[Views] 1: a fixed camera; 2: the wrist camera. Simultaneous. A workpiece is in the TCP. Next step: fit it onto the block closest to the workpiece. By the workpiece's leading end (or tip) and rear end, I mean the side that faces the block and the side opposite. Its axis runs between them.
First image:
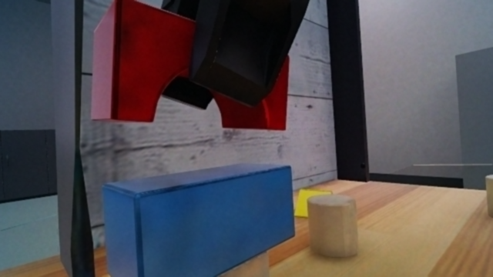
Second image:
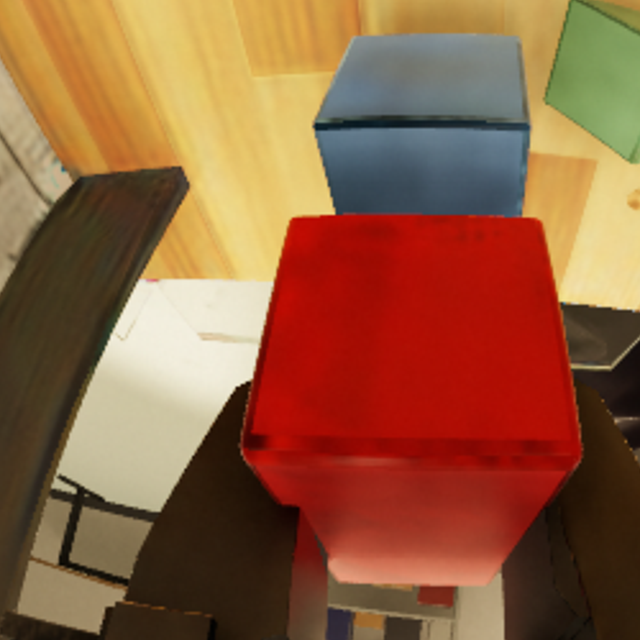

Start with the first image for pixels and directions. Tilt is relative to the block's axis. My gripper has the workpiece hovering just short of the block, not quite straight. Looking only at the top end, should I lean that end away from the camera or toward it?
Away from the camera.
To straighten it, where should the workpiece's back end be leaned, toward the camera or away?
It should be leaned away from the camera.
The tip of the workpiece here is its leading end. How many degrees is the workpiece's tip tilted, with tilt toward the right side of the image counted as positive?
-6°
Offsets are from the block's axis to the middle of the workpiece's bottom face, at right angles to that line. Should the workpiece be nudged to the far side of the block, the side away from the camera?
Yes
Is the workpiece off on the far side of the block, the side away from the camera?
No
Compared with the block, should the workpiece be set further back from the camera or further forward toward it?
Further back
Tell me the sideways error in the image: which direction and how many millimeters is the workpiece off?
Left, 2 mm
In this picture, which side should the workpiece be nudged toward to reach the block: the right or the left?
It should be nudged toward the right.
